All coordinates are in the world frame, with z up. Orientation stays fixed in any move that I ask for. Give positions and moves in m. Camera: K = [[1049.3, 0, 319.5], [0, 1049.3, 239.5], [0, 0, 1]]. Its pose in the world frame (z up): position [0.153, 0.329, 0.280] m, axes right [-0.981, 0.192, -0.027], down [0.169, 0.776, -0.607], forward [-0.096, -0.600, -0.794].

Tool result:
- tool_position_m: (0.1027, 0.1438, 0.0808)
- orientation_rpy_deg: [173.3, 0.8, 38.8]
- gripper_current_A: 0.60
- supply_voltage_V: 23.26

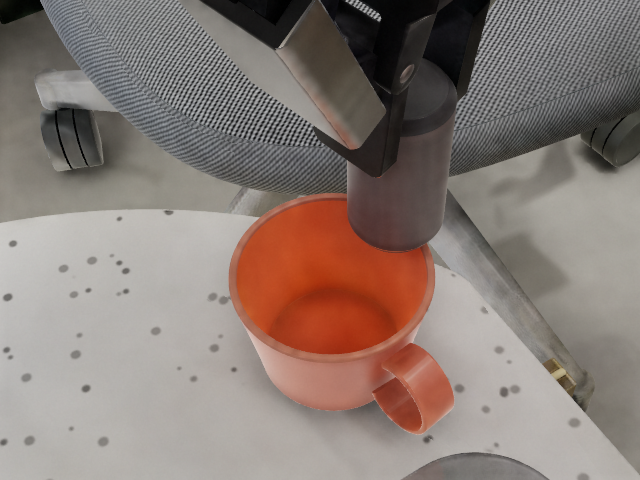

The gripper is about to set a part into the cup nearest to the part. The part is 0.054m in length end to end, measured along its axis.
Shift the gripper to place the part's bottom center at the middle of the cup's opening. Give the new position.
(0.1243, 0.1576, 0.0807)

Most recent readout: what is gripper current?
0.60 A
